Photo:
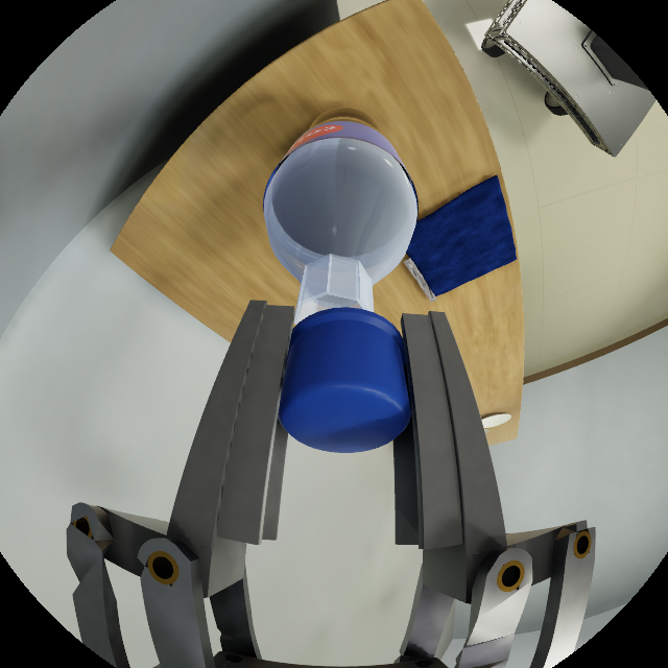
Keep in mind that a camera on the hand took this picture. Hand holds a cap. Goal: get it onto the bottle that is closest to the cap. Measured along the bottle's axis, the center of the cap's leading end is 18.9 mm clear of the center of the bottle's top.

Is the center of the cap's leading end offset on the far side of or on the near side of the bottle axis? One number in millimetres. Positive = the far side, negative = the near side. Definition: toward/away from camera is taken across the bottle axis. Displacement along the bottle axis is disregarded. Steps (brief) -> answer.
Leading end at (345, 356), bottle at (332, 320)
Gap along the axis ≈ 18.9 mm
Pushed straight on, it lands at (346, 307)
Its miss has a component of 13.9 px to the near side
Scale that way ≈ 1.98 px/mm
Offset = 13.9 / 1.98 = 7.0 mm
=> -7.0
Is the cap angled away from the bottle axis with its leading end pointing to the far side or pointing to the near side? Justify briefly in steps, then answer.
Leading end at (345, 356)
20 mm back along its center line: (343, 417)
If it were straight, that would be at (342, 425)
The difference has a component of 5.6 px to the near side
At about 1.34 px/mm, that's 5.6 / 1.34 = 4.2 mm
Its back end leans asin(4.2 / 20) = 12° that way, so its leading end points to the far side
=> Far side
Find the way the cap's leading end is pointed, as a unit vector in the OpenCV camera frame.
[0.04, -0.65, 0.76]
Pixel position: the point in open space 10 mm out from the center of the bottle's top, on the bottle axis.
(331, 344)
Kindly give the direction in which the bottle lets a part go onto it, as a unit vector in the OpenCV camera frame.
[0.05, -0.80, 0.60]
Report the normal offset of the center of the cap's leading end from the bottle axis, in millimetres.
8.2 mm
